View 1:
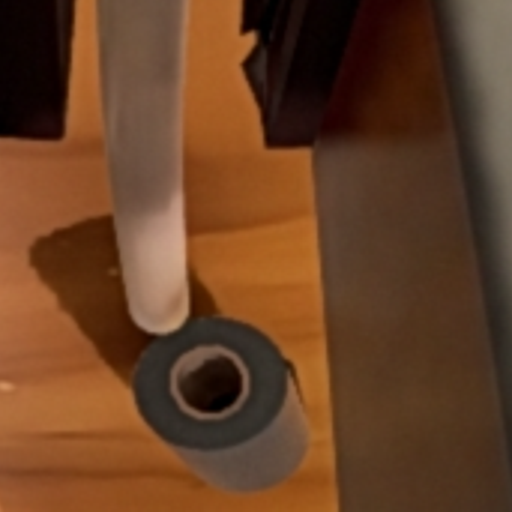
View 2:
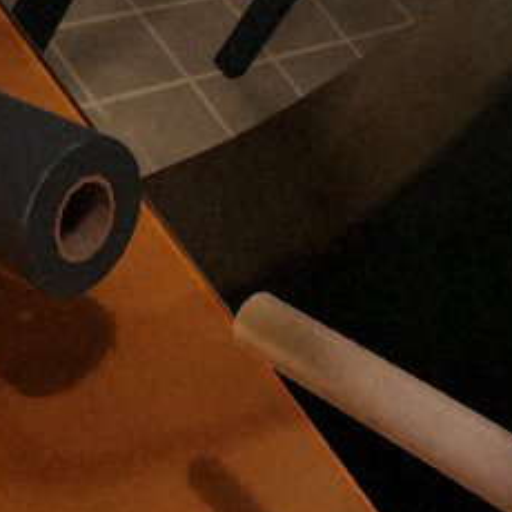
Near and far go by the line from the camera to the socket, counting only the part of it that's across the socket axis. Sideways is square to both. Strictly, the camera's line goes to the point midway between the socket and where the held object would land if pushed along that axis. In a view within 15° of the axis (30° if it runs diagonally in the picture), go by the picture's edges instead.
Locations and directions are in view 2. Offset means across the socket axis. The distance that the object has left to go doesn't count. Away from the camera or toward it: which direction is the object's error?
Away from the camera.
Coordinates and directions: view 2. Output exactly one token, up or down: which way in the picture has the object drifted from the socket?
down
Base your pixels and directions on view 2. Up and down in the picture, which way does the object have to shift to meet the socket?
Up
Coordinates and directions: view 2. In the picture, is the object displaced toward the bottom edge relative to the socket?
Yes
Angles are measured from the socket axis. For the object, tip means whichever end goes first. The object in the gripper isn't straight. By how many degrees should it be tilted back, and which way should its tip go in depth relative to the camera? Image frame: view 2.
7°, tip toward the camera
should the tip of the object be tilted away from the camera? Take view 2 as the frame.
no
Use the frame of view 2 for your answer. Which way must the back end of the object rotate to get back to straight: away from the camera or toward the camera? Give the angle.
Away from the camera, 7°
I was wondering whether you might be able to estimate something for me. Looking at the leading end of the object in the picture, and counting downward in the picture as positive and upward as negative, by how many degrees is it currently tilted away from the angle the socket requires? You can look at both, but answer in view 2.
-4°
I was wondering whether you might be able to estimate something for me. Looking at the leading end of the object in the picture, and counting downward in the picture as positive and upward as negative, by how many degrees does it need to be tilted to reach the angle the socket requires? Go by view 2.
+4°
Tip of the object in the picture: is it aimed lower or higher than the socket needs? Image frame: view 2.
higher
